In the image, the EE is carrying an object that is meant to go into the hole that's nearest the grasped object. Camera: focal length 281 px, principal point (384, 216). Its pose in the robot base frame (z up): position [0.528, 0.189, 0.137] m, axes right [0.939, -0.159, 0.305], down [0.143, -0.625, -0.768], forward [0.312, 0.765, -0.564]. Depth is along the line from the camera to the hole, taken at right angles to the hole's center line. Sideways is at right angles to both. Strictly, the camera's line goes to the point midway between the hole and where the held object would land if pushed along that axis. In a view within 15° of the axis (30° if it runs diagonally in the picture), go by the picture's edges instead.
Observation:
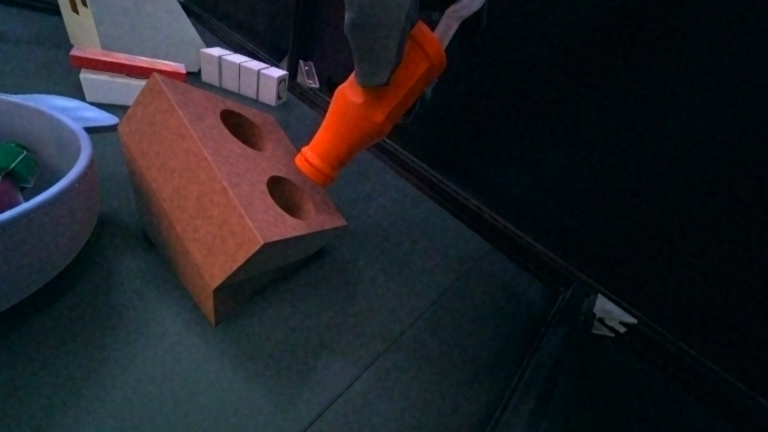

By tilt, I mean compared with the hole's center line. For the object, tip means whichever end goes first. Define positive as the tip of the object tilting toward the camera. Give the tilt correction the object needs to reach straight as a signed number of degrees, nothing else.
-9

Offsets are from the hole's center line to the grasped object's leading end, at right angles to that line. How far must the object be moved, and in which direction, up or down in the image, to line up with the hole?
2 mm down

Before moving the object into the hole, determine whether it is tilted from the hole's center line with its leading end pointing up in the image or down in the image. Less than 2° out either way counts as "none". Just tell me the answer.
Down

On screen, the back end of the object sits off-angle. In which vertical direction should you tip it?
Down

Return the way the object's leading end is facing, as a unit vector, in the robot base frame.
[-0.47, -0.19, -0.86]

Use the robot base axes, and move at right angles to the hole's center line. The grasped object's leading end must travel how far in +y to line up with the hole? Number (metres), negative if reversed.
0.000

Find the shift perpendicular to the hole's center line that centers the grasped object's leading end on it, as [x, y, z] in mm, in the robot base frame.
[1.6, 0.1, -1.0]

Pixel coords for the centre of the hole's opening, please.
(292, 197)

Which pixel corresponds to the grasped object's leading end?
(311, 173)

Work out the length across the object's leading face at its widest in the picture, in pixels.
44 px

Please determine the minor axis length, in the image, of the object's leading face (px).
11 px

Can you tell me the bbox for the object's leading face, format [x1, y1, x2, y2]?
[293, 159, 328, 188]

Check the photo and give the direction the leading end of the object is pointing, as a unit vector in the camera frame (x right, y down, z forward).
[-0.67, 0.71, 0.19]

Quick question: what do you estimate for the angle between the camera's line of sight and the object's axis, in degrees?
76°

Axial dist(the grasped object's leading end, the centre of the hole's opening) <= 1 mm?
No

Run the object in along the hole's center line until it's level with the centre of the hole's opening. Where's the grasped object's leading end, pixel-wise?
(288, 195)

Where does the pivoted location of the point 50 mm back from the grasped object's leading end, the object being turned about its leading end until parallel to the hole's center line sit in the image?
(392, 97)
